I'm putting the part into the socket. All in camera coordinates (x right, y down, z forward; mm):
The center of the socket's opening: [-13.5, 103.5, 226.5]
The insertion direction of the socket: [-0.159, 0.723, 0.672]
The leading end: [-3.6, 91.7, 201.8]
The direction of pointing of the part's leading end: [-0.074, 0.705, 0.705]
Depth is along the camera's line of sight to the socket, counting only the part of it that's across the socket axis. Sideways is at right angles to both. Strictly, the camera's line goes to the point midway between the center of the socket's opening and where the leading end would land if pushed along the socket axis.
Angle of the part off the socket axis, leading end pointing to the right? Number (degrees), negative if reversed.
4.1
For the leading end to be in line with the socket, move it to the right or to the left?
left
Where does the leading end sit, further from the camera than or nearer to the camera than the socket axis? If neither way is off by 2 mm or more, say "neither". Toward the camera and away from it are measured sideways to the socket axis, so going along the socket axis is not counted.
nearer
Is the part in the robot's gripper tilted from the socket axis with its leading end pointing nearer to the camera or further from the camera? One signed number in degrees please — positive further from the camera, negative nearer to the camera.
3.4
